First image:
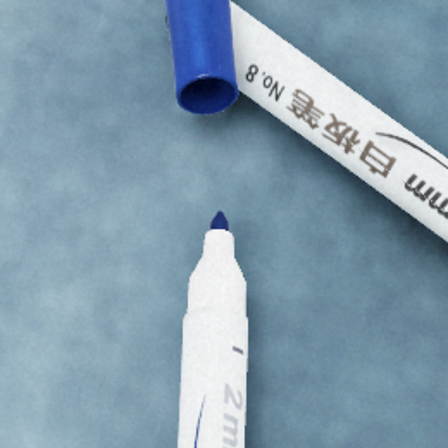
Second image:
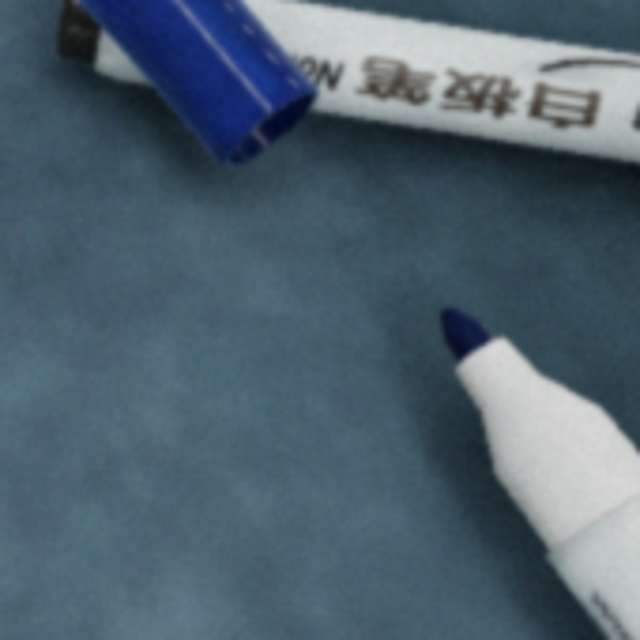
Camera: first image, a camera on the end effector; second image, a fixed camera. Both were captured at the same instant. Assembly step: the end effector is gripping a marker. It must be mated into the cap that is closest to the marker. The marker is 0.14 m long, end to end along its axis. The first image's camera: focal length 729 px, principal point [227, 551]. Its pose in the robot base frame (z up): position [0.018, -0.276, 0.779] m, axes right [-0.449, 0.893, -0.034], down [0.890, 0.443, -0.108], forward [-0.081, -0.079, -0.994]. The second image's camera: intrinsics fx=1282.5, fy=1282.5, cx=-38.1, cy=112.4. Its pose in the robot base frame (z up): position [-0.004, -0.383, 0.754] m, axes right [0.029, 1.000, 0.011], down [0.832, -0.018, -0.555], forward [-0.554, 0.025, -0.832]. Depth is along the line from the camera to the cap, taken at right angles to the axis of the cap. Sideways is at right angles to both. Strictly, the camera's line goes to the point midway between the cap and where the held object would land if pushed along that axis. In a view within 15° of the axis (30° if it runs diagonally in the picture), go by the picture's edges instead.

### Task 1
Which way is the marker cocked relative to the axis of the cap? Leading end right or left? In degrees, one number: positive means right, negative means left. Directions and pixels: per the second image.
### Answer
3
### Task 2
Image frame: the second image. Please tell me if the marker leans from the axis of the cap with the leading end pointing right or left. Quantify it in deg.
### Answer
3° right
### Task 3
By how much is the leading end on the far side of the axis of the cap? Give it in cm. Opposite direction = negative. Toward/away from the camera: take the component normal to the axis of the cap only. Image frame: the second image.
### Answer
-0.27
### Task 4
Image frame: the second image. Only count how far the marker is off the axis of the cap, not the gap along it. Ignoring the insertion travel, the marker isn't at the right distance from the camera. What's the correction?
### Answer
Move it farther from the camera.
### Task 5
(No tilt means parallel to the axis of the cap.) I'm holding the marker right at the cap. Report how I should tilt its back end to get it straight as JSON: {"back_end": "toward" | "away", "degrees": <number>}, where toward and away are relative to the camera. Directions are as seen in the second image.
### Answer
{"back_end": "away", "degrees": 10}
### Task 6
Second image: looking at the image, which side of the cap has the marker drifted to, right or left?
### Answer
right
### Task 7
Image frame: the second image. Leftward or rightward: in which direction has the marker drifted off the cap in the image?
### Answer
Rightward
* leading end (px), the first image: [220, 212]
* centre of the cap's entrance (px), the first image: [207, 96]
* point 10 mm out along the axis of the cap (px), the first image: [211, 138]
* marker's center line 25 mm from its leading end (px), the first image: [216, 316]
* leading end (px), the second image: [445, 310]
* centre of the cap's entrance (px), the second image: [271, 130]
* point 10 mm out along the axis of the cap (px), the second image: [325, 192]
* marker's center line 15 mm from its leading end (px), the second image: [534, 424]
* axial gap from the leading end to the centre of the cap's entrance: 2.90 cm
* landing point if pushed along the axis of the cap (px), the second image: [279, 117]
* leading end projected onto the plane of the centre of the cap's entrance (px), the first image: [207, 87]
